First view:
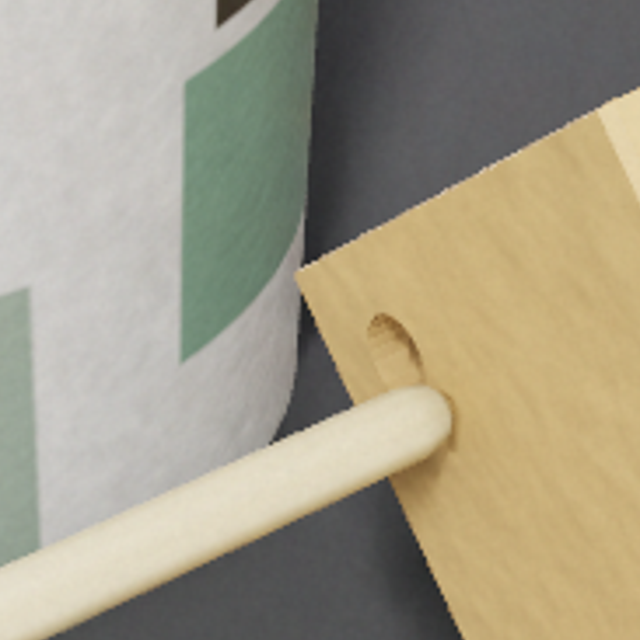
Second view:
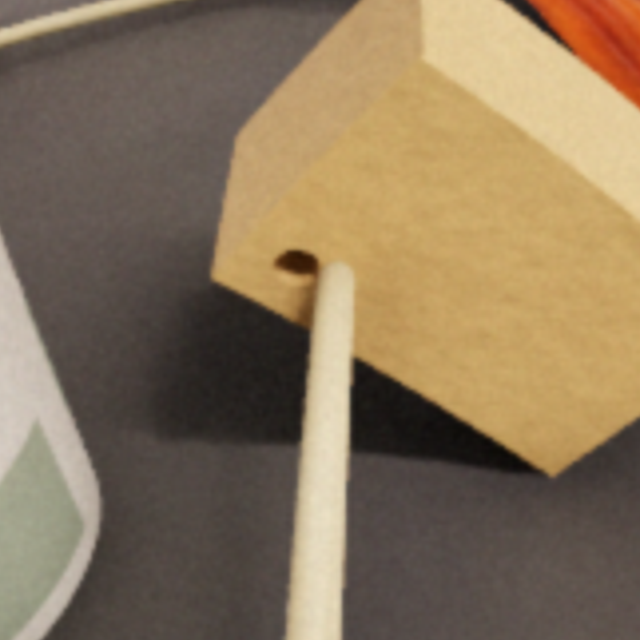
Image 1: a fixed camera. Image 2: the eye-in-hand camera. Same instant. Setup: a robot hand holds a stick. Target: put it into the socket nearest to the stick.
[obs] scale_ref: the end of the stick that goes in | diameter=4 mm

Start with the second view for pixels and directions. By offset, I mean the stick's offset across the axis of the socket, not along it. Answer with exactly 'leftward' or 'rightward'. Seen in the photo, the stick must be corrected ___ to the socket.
leftward
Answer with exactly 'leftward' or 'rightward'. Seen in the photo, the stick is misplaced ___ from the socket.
rightward
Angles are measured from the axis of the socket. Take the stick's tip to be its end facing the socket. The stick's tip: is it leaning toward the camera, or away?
toward
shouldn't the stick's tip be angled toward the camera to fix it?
no
